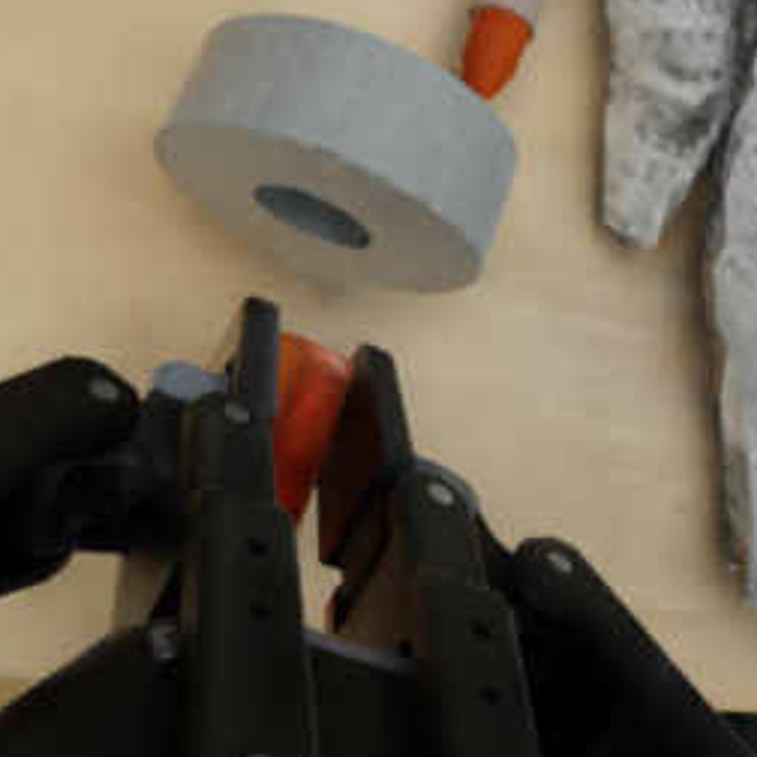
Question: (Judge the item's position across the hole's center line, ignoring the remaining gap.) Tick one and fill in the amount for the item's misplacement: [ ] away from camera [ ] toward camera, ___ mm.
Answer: Away from camera, 10.2 mm

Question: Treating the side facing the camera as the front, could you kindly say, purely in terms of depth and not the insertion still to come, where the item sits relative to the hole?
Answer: Behind it

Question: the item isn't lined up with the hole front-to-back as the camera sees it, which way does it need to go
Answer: forward, toward the camera

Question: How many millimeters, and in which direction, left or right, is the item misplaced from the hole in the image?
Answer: 8.5 mm, right
